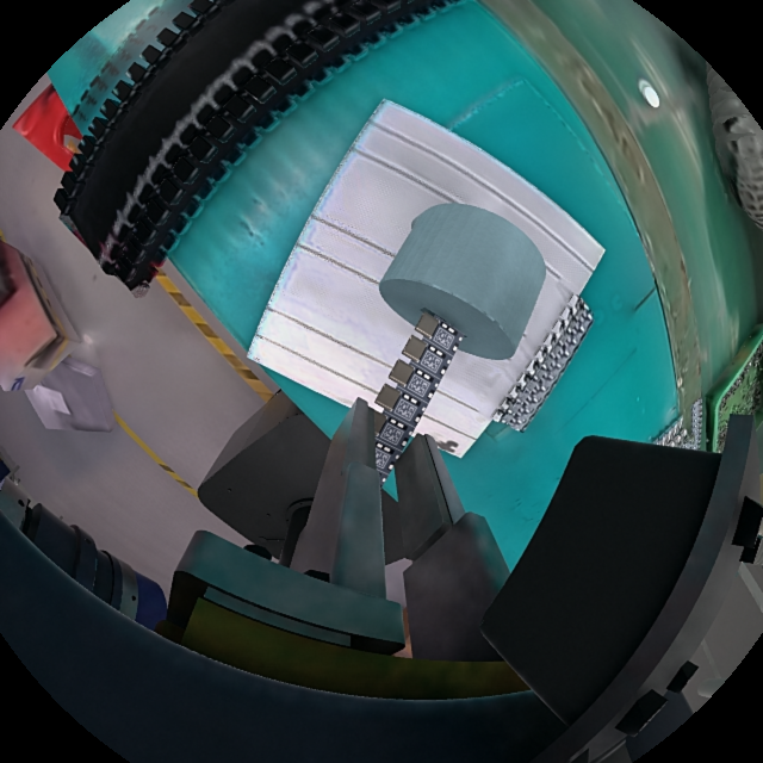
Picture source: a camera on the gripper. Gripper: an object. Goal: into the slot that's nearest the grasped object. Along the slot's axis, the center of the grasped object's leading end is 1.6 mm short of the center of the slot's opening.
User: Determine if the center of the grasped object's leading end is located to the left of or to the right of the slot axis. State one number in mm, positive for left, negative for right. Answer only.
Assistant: -0.1
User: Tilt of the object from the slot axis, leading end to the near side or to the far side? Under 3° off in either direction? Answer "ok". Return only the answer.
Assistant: ok
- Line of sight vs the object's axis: 72°
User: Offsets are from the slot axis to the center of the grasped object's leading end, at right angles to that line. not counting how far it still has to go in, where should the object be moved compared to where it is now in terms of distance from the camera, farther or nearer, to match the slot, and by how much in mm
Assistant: farther, 6.8 mm
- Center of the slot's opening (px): (444, 323)
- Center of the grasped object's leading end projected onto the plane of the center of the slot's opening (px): (447, 318)
